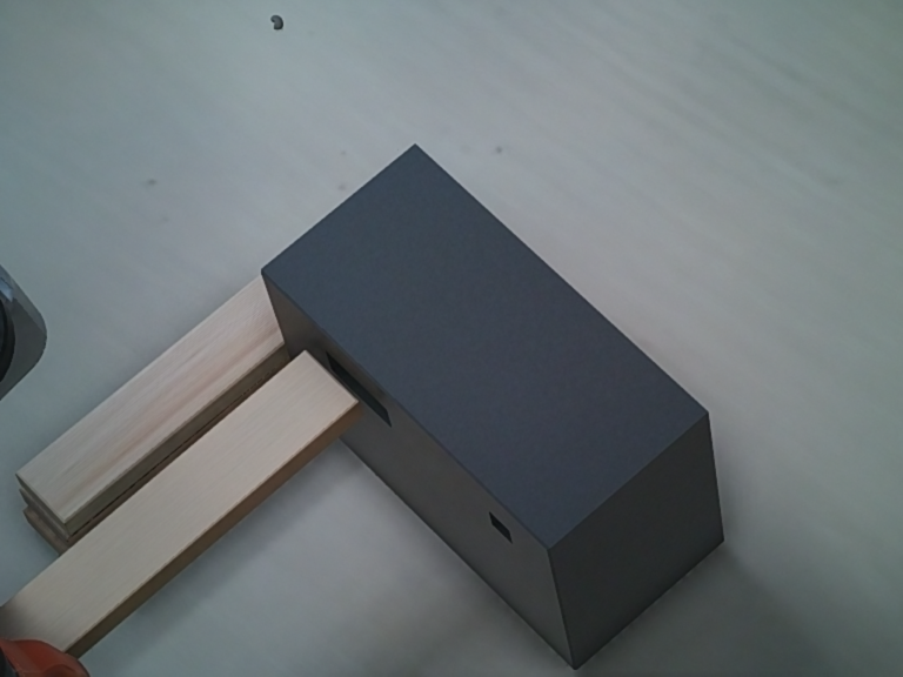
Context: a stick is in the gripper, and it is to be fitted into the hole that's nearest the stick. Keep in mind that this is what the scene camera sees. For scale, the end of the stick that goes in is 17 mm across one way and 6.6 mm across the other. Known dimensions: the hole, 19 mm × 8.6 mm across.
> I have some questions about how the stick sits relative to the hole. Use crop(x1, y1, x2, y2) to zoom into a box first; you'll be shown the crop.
crop(80, 200, 510, 630)
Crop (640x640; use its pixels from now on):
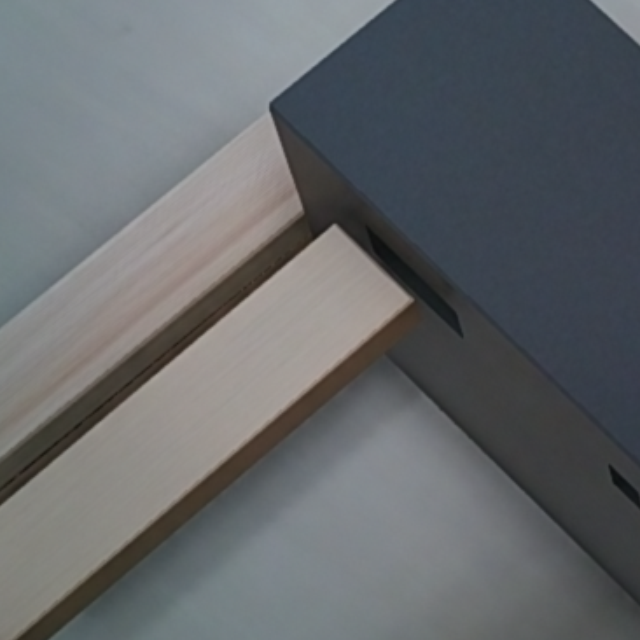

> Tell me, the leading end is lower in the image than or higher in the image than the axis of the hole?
higher

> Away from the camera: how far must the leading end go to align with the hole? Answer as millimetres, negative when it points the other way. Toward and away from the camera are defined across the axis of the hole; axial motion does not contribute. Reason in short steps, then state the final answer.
Leading end at (379, 270), hole at (414, 282)
Gap along the axis ≈ 2.6 mm
Pushed straight in, it lands at (394, 258)
Its miss has a component of 0.6 px away from the camera
Scale that way ≈ 1.55 px/mm
Offset = 0.6 / 1.55 = 0.4 mm
=> -0.4

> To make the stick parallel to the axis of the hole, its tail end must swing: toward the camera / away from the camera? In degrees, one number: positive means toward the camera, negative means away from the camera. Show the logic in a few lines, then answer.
If it were straight, the stick would be seen about 78° from end-on
It's seen about 79° from end-on
Its tail end leans 79 - 78 = 1° away from the camera, so its leading end points toward the camera
=> 1
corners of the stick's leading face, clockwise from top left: (335, 221), (416, 299), (424, 321), (344, 243)
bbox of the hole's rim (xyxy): [364, 223, 465, 341]
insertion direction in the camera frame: [0.75, -0.62, 0.24]
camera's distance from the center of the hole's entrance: 69.4 cm
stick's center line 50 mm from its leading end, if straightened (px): (94, 508)
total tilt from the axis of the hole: 1 deg
